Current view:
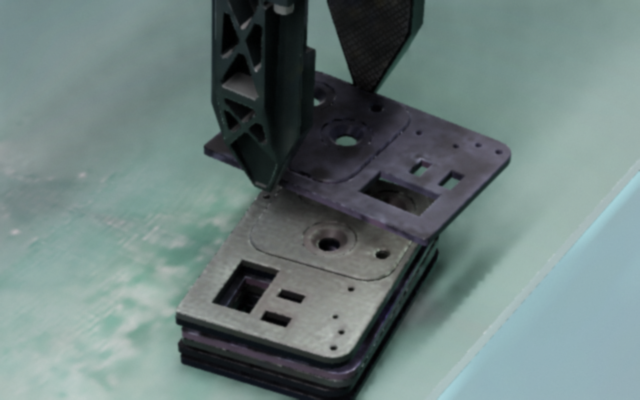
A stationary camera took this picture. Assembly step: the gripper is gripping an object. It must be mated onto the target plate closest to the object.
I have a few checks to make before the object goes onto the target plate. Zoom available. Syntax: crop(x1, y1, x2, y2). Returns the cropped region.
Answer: crop(190, 0, 580, 390)
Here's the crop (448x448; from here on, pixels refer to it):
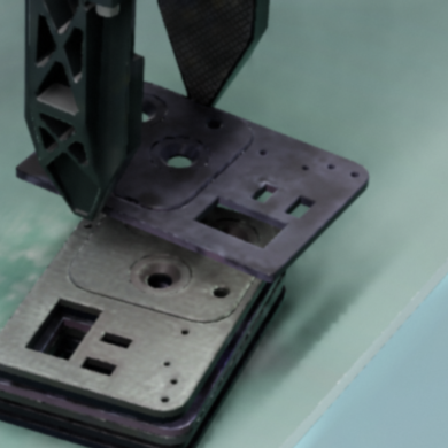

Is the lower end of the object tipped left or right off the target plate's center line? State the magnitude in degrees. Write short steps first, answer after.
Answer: Lower end at [195, 177]
10 mm back along its center line: [196, 144]
If it were straight, that would be at [196, 144]
The difference has a component of 0.7 px right
At about 4.08 px/mm, that's 0.7 / 4.08 = 0.2 mm
Its top leans asin(0.2 / 10) = 1° that way, so its lower end points left
Answer: Left, 1°

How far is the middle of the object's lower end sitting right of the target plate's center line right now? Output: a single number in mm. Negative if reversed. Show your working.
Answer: Lower end at [195, 177], target plate at [176, 252]
Gap along the axis ≈ 12.0 mm
Pushed straight on, it lands at [195, 214]
Its miss has a component of 18.7 px right
Scale that way ≈ 4.03 px/mm
Offset = 18.7 / 4.03 = 4.6 mm
Answer: +4.6

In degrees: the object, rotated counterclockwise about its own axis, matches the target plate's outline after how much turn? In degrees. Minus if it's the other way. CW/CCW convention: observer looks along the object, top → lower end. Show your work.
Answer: Across its lower end, its midline runs from [71, 126] to [326, 229]
Matched to the target plate, that would run from [59, 139] to [337, 215]
So it's rolled about 10° clockwise
Answer: +10

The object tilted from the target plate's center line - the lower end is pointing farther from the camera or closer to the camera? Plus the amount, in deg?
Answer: Closer, 1°

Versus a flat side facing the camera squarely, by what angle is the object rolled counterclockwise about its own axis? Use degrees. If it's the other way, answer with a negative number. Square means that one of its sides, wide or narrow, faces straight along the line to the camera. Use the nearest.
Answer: -32

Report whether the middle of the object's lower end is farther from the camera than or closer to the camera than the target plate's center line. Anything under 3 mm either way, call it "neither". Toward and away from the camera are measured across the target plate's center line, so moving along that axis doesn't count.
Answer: Farther

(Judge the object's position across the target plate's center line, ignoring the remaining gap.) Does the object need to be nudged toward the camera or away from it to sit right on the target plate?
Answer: Toward it

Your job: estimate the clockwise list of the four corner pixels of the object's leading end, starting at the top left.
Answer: [13, 176], [126, 80], [377, 177], [272, 284]

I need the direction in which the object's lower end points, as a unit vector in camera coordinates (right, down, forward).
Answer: [-0.01, 0.79, 0.62]
